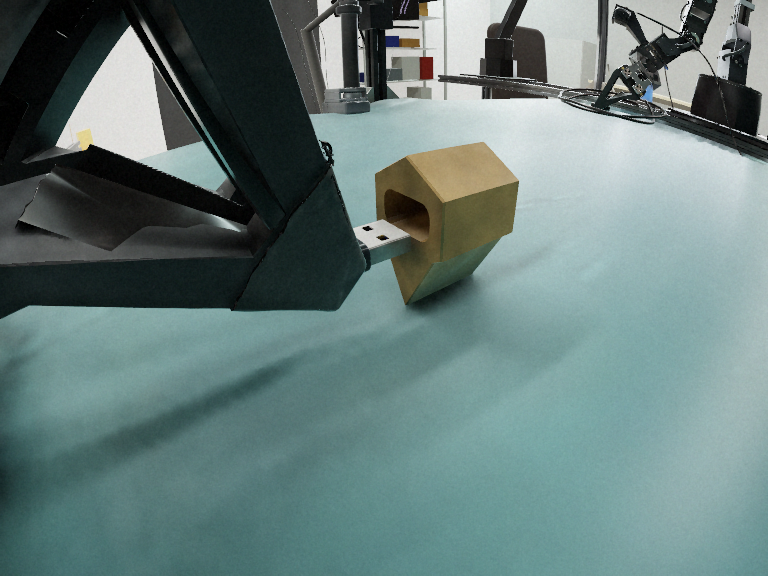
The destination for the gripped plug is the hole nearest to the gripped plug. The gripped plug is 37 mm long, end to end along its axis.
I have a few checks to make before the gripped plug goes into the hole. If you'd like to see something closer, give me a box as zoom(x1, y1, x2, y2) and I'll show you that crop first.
zoom(340, 170, 510, 340)
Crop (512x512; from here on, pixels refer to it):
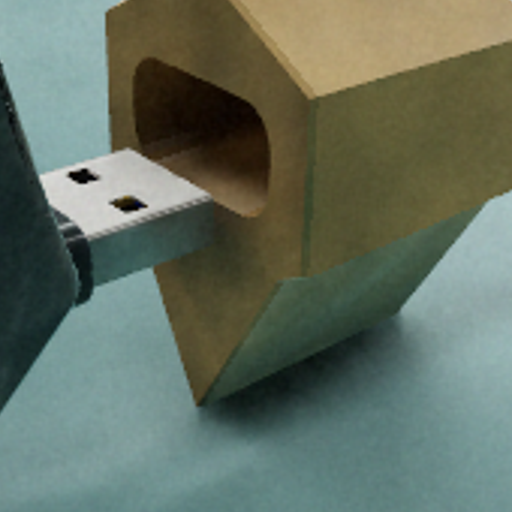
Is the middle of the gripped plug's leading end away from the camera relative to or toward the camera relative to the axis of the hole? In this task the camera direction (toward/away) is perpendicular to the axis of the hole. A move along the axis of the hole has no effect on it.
Away
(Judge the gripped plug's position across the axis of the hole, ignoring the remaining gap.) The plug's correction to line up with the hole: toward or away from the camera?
Toward
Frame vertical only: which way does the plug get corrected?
Toward the top
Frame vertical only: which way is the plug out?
Toward the bottom
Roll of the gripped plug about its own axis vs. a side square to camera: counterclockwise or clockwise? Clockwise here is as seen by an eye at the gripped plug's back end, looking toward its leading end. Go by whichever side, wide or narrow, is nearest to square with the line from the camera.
Clockwise
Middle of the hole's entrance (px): (197, 135)
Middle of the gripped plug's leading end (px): (167, 195)
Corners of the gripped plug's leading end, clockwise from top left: (124, 146), (214, 196), (212, 247), (125, 194)
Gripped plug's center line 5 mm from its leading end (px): (116, 211)
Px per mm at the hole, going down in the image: 12.7
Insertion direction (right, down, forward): [0.81, -0.35, 0.47]
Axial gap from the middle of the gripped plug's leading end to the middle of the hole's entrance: 1.6 mm
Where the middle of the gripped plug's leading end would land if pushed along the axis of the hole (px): (182, 189)
